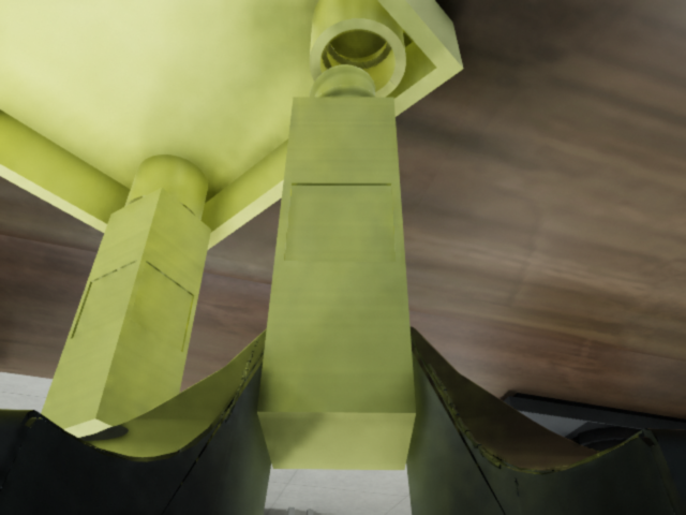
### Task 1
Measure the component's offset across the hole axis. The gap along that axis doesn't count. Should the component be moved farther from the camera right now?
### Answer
No
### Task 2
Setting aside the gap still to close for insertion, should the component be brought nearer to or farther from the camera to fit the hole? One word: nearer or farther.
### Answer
nearer
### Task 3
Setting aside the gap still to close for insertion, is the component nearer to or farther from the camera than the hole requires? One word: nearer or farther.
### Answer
farther
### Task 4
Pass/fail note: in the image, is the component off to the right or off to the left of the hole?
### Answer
Off to the left
